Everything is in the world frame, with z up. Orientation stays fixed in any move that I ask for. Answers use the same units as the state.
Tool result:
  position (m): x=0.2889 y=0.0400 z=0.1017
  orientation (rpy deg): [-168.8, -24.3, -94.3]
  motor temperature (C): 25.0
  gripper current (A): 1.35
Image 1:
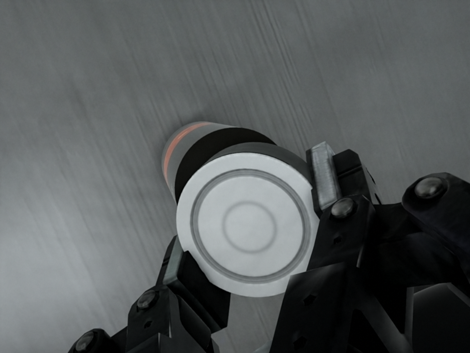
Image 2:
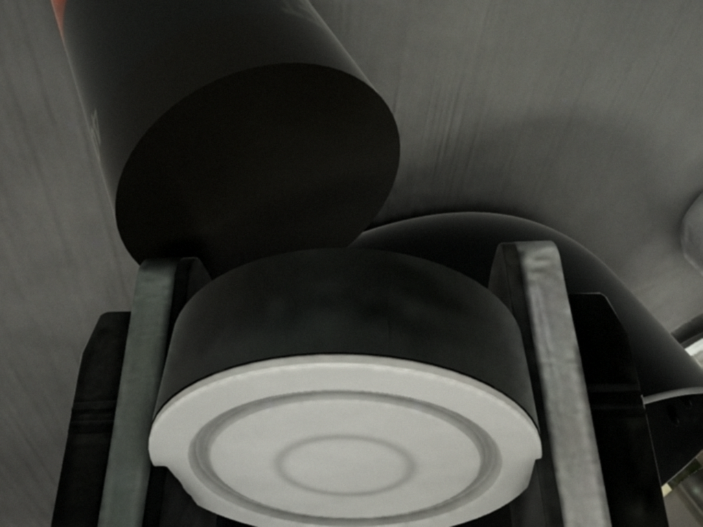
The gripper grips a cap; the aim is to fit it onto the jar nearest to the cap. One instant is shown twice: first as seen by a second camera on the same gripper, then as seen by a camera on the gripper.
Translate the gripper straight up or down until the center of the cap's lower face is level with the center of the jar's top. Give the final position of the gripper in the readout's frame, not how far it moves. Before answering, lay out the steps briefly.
Now at x=0.2889 y=0.0400 z=0.1017
Move by x=0.0000 y=0.0000 z=-0.0271
x: 0.2889 + 0.0000 = 0.2889
y: 0.0400 + 0.0000 = 0.0400
z: 0.1017 - 0.0271 = 0.0746
=> x=0.2889 y=0.0400 z=0.0746
